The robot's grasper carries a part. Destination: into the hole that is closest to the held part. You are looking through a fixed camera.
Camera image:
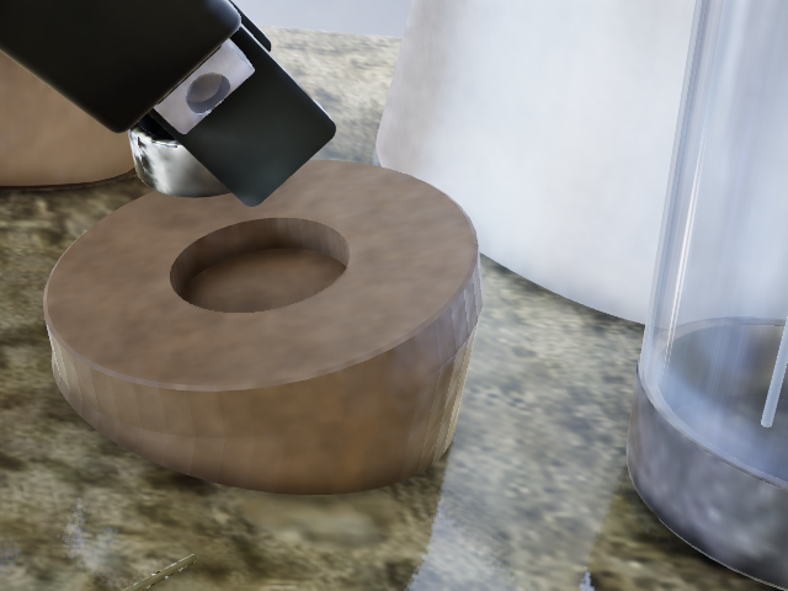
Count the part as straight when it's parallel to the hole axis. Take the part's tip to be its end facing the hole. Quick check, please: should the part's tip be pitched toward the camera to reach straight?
Yes

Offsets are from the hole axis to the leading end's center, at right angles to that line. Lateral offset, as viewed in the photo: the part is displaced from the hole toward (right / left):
Left

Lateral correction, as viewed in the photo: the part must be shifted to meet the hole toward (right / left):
Right

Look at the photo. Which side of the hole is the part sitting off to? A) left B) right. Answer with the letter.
A

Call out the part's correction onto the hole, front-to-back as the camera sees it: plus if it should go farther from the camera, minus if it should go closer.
-15 mm

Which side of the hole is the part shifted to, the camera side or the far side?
The far side, 15 mm.
